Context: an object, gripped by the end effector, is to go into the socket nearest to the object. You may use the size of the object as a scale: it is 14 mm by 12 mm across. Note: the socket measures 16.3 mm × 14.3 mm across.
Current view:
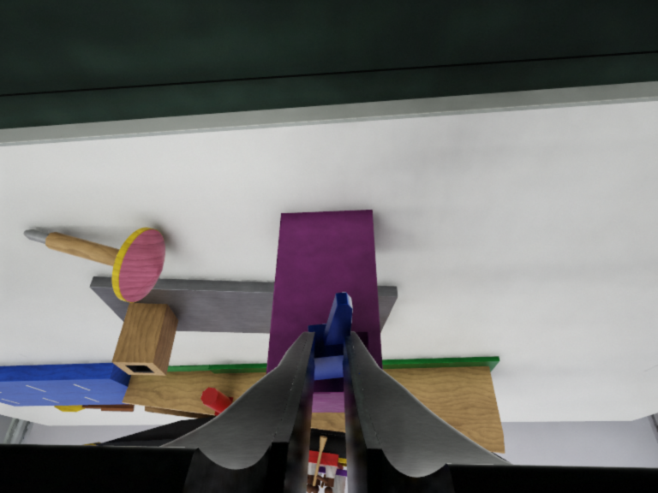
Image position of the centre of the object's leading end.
[330, 363]

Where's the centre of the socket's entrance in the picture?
[348, 348]

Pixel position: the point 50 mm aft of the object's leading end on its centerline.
[328, 311]

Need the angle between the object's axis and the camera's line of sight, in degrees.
17 deg

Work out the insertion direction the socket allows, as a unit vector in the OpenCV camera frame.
[0.08, 0.54, 0.84]

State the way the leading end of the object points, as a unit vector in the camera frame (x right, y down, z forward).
[0.02, 0.55, 0.83]

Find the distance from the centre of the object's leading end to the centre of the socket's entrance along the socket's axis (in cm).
0.07 cm

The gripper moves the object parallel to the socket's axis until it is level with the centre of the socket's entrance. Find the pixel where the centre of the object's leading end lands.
[330, 364]

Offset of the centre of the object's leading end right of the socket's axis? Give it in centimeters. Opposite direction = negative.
-0.84

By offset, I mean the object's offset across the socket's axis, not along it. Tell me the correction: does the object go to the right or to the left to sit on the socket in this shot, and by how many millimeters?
To the right, 8.4 millimeters

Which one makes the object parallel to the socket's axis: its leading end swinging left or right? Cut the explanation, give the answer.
right

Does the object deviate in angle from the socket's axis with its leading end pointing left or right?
left

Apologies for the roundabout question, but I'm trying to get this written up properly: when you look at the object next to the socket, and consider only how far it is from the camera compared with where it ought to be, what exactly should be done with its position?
Move it farther from the camera

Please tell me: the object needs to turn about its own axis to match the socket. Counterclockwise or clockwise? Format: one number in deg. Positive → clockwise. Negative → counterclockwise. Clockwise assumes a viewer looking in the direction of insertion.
6

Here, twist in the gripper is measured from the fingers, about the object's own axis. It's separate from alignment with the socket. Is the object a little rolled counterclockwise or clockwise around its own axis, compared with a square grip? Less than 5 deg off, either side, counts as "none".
counterclockwise
